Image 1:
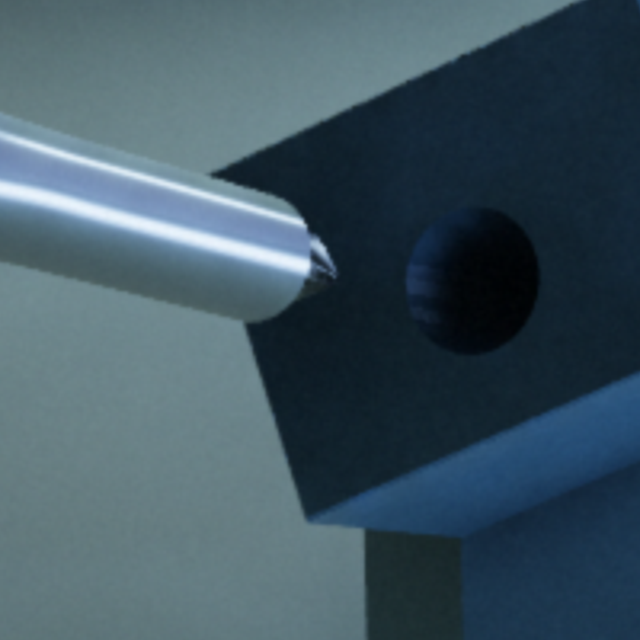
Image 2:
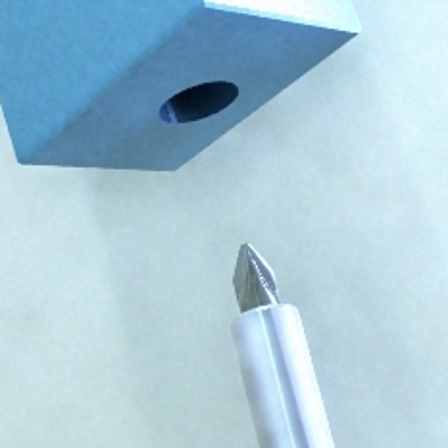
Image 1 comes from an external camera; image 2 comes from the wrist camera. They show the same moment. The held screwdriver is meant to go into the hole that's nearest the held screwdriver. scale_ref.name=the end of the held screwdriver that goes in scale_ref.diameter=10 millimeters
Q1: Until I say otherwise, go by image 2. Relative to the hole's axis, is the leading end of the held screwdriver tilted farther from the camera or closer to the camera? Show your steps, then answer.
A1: If it were straight, the held screwdriver would be seen about 73° from end-on
It's seen about 71° from end-on
Its tail end leans 73 - 71 = 2° closer to the camera, so its leading end points farther from the camera
Answer: Farther

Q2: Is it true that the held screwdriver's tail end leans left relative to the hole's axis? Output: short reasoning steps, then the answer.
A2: Leading end at (244, 244)
20 mm back along its center line: (278, 375)
If it were straight, that would be at (288, 373)
The difference has a component of 10.5 px left
At about 7.14 px/mm, that's 10.5 / 7.14 = 1.5 mm
Its tail end leans asin(1.5 / 20) = 4° that way, so its leading end points right
Answer: Yes

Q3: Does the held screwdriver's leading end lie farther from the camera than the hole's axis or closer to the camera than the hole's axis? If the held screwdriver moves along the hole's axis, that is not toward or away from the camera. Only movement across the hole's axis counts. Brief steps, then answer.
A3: Image 2: leading end at (244, 244), hole at (198, 102)
Image 1: leading end at (333, 279), hole at (472, 280)
Let g be the gap along the axis, d the offset away from image 2's camera, and s the offset to the right in image 2
s ≈ -0.3 mm
In image 2 it looks 21.3 mm out along the axis: 0.92 g + 0.4 d = 21.3
In image 1 it looks 2.0 mm across the axis (down is positive): 0.99 d + 0.15 s = 2.0
Solving: g = 22.3 mm, d = 2.1 mm
Answer: Farther
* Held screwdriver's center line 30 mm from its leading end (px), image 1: (122, 221)
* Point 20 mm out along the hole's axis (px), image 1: (359, 258)
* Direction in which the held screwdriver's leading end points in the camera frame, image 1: [0.46, 0.18, 0.87]
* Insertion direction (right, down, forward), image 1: [0.40, 0.13, 0.91]
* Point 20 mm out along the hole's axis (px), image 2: (240, 224)
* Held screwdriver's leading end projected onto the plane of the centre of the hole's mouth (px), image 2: (198, 108)
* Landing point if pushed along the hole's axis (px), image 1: (460, 303)

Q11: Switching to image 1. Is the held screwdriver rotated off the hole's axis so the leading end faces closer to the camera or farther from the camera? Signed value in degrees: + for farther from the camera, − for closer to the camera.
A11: -4
